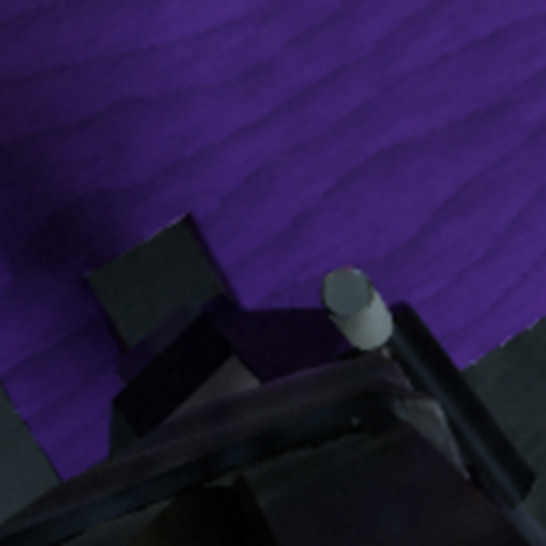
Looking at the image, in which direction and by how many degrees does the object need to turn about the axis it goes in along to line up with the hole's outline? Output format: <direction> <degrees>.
clockwise 13.3

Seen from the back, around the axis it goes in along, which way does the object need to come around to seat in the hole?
Clockwise

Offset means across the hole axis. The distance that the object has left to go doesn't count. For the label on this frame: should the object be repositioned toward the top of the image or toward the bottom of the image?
Top

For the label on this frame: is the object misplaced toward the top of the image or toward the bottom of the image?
Bottom

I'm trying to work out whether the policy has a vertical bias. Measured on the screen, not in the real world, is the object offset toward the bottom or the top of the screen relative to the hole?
Bottom
